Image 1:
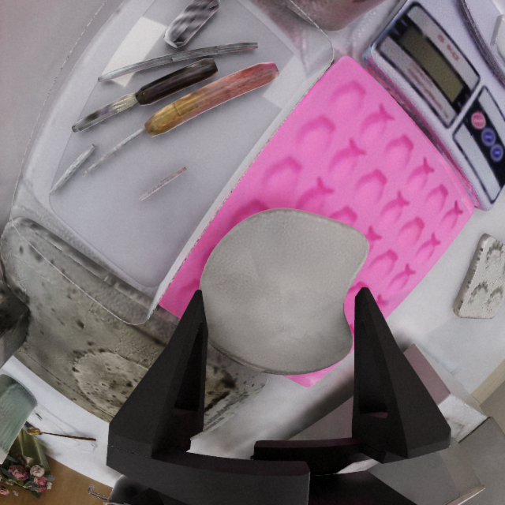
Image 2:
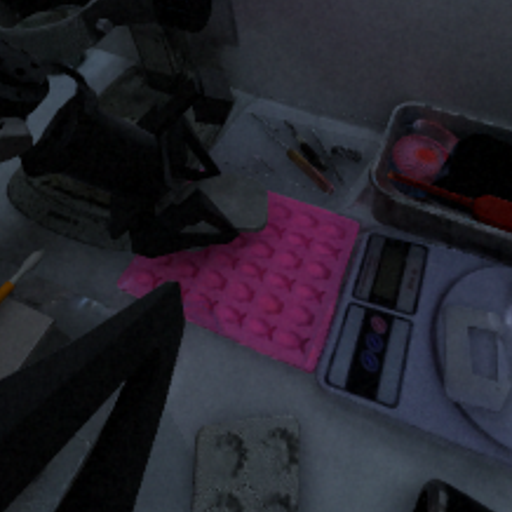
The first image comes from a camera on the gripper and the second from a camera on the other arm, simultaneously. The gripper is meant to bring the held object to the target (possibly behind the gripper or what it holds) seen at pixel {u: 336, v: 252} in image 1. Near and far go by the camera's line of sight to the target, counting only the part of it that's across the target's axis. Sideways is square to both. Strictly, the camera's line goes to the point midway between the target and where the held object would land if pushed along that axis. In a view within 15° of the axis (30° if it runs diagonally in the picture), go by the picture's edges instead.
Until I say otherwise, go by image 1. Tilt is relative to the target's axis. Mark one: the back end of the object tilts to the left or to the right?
left

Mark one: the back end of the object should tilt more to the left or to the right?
right

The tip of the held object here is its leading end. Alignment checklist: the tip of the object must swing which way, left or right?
left

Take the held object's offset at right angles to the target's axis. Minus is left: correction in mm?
36.2 mm

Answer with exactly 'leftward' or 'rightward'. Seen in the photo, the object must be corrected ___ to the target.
rightward

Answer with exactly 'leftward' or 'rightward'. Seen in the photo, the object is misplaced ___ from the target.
leftward
